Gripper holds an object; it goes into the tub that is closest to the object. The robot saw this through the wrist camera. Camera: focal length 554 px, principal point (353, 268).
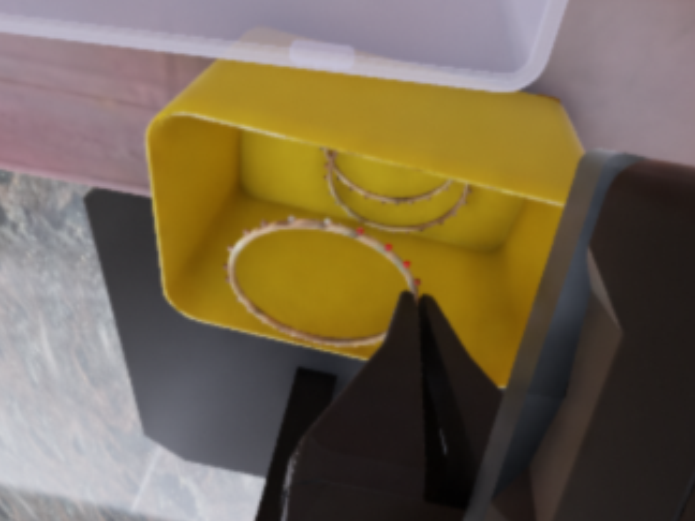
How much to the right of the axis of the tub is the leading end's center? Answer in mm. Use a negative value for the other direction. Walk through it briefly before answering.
Leading end at (323, 286), tub at (362, 273)
Gap along the axis ≈ 8.6 mm
Pushed straight in, it lands at (328, 265)
Its miss has a component of 34.7 px to the left
Scale that way ≈ 3.35 px/mm
Offset = 34.7 / 3.35 = 10.4 mm
Answer: -10.4

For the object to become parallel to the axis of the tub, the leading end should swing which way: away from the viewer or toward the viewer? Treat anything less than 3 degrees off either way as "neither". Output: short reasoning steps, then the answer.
Leading end at (323, 286)
10 mm back along its center line: (315, 314)
If it were straight, that would be at (316, 312)
The difference has a component of 2.2 px away from the viewer
At about 2.32 px/mm, that's 2.2 / 2.32 = 0.9 mm
Its back end leans asin(0.9 / 10) = 5° that way, so its leading end points toward the viewer
Answer: Away
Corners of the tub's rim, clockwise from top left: (148, 103), (634, 221), (512, 391), (168, 310)
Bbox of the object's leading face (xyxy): [225, 214, 423, 342]
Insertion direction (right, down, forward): [0.15, -0.69, 0.71]
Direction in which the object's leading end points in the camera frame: [0.17, -0.75, 0.64]
